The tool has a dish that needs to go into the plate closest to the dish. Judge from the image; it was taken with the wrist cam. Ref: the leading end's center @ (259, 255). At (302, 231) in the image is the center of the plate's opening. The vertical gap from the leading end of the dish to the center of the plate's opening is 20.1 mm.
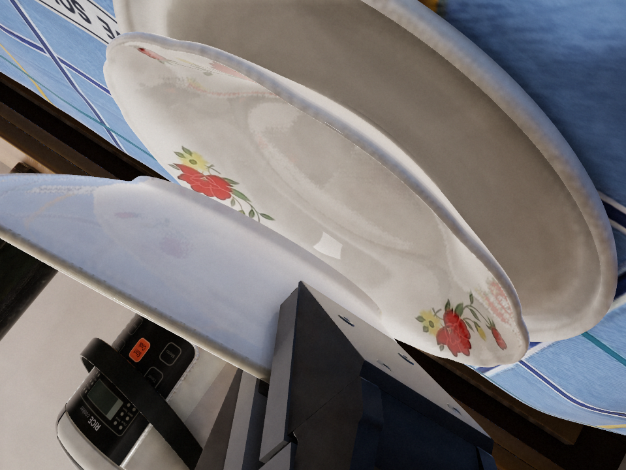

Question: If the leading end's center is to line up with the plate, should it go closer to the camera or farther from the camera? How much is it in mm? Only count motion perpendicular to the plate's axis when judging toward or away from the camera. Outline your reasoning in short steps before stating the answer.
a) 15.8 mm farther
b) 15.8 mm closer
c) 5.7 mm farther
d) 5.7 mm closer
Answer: Leading end at (259, 255), plate at (302, 231)
Gap along the axis ≈ 20.1 mm
Pushed straight in, it lands at (293, 210)
Its miss has a component of 11.5 px closer to the camera
Scale that way ≈ 0.73 px/mm
Offset = 11.5 / 0.73 = 15.8 mm
=> a
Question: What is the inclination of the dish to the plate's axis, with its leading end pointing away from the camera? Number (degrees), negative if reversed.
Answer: -1
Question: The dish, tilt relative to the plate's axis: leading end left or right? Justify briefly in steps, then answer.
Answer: Leading end at (259, 255)
30 mm back along its center line: (214, 333)
If it were straight, that would be at (205, 327)
The difference has a component of 11.1 px right
At about 3.04 px/mm, that's 11.1 / 3.04 = 3.7 mm
Its rear end leans asin(3.7 / 30) = 7° that way, so its leading end points left
=> Left
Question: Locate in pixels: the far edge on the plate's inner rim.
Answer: (274, 264)
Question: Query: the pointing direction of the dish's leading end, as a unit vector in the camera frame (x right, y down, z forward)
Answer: [0.46, -0.86, 0.23]
